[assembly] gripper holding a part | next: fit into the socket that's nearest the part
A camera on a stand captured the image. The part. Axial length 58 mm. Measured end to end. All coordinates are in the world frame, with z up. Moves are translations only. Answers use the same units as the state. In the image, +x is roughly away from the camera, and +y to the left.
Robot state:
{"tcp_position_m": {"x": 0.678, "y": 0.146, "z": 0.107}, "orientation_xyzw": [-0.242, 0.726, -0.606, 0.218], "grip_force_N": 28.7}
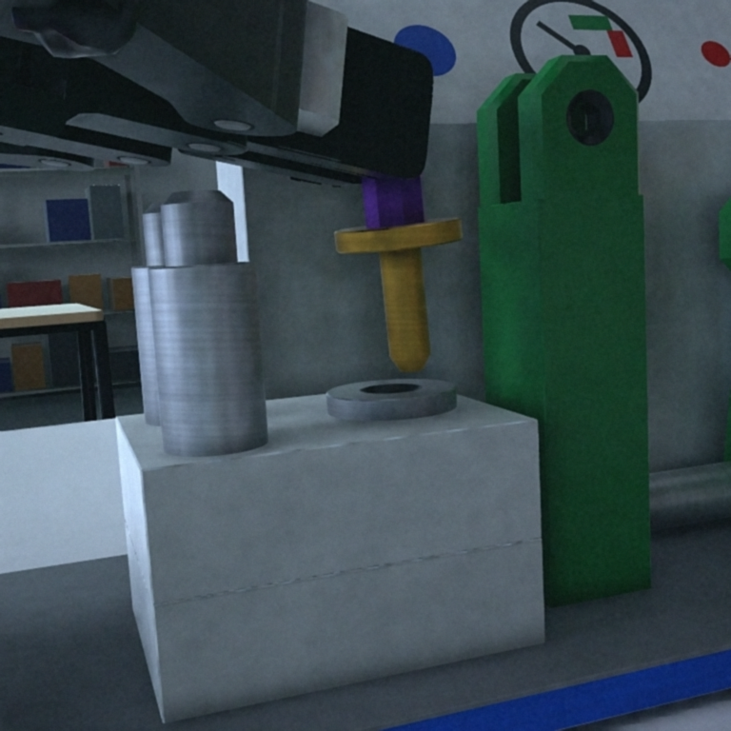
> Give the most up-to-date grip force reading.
28.7 N

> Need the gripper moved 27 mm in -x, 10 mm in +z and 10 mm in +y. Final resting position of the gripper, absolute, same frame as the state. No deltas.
{"x": 0.651, "y": 0.156, "z": 0.117}
